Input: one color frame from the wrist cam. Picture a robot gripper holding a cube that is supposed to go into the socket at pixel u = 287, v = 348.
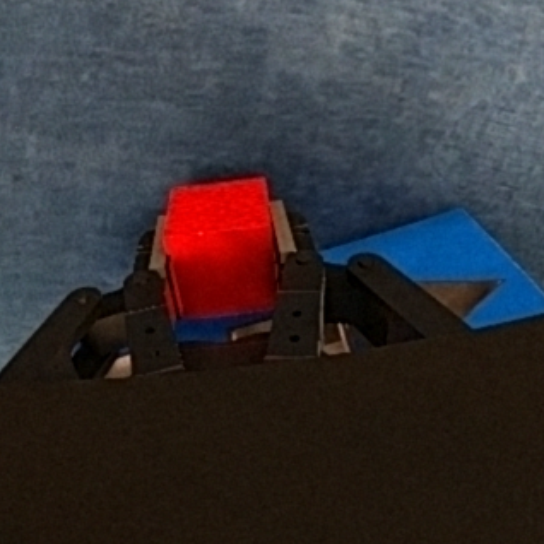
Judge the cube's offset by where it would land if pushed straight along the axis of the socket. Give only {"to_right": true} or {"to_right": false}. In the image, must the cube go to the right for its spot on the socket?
{"to_right": true}
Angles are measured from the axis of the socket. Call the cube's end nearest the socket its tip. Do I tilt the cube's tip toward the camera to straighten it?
Yes.
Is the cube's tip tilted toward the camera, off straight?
No.
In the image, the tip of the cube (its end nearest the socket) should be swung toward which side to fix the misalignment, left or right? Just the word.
right
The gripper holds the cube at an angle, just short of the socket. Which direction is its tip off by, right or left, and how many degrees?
Left, 8.9 degrees
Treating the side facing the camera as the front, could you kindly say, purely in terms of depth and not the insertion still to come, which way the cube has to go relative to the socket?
Toward the front
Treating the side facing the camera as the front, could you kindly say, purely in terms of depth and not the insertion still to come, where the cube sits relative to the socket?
Behind it
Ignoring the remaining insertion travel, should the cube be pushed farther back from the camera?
No.
